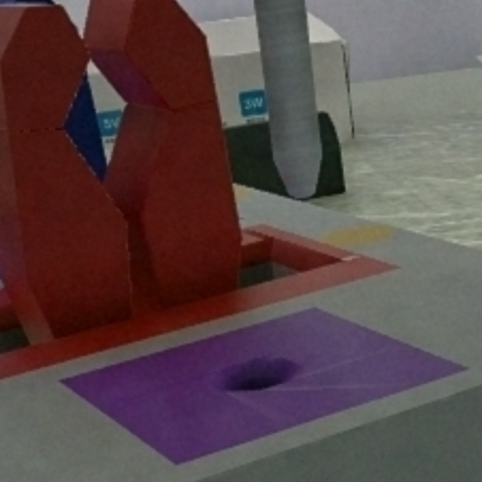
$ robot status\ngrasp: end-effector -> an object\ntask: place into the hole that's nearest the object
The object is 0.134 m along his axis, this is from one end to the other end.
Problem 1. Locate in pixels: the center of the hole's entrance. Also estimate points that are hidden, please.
(255, 375)

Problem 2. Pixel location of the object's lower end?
(302, 195)

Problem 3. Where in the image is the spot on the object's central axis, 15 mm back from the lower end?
(284, 46)

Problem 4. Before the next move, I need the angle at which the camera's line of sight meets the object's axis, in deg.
75°

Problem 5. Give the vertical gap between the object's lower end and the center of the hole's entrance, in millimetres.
18.6 mm

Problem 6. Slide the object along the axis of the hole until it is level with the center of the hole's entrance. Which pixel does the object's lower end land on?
(325, 362)

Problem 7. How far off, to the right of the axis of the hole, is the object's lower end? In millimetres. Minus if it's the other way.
7.8

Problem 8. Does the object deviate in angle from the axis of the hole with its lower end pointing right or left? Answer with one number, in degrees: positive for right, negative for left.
-1
